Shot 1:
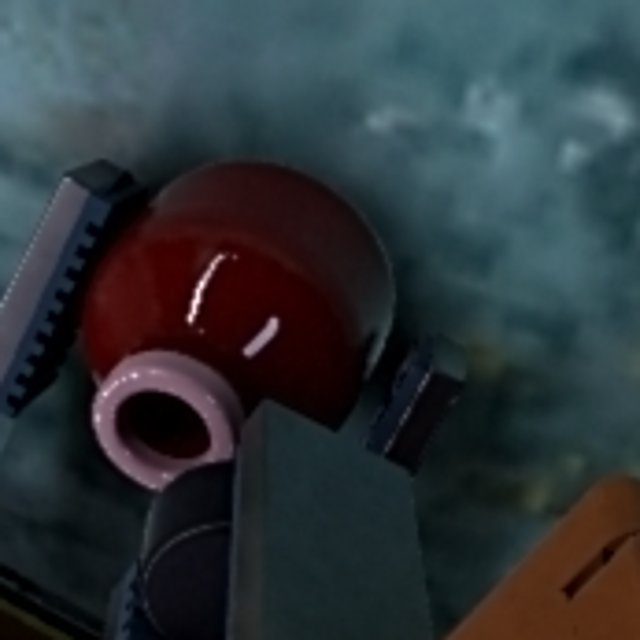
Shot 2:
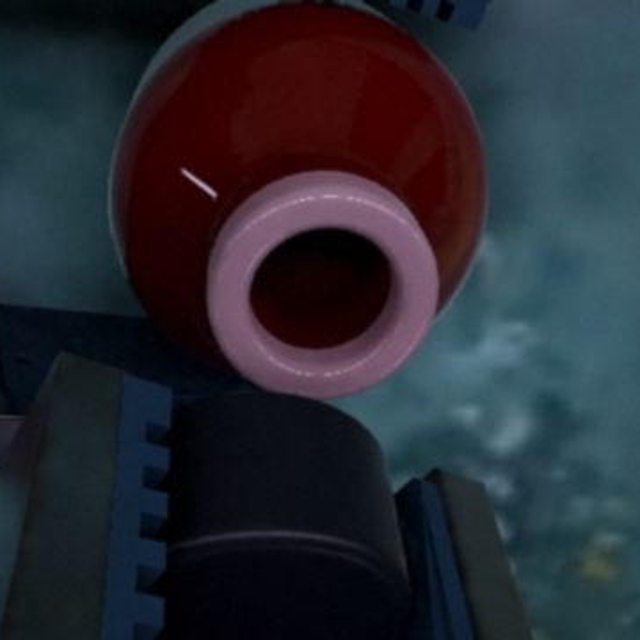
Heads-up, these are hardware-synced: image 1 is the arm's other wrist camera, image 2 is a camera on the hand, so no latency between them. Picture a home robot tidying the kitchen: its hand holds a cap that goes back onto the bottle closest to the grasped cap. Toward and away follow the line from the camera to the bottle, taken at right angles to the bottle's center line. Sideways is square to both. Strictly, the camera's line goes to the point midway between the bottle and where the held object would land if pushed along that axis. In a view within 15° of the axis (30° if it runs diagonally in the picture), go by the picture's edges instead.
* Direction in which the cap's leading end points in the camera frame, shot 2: [-0.07, -0.67, 0.74]
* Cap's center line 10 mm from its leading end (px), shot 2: (253, 583)
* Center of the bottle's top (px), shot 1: (161, 435)
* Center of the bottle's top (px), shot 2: (323, 303)
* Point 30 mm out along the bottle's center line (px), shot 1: (76, 562)
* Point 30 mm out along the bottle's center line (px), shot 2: (381, 522)
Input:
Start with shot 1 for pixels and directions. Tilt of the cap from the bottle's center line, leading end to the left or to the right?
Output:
Left
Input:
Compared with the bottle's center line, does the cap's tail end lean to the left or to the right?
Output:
Right
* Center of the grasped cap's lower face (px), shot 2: (247, 485)
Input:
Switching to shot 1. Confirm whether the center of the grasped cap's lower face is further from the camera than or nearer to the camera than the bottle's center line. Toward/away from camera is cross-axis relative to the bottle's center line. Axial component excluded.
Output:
Further
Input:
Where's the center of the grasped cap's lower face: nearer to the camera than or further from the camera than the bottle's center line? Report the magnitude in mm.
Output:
1.7 mm further
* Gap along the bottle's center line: 7.5 mm
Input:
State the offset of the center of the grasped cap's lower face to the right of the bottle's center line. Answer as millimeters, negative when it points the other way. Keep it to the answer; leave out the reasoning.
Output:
16.5
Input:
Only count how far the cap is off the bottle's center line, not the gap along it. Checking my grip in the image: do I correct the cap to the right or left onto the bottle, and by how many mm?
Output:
Left, 16.5 mm
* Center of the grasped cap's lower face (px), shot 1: (239, 532)
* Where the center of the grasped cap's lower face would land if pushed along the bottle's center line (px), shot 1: (255, 501)
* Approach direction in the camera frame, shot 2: [-0.06, -0.46, 0.89]
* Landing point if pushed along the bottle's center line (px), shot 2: (245, 438)
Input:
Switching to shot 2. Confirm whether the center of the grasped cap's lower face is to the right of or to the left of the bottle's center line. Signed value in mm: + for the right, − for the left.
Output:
-9.3
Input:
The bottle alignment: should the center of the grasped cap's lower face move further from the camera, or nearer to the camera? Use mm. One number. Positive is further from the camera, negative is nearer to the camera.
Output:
-13.7
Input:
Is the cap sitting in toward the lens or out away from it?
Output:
out
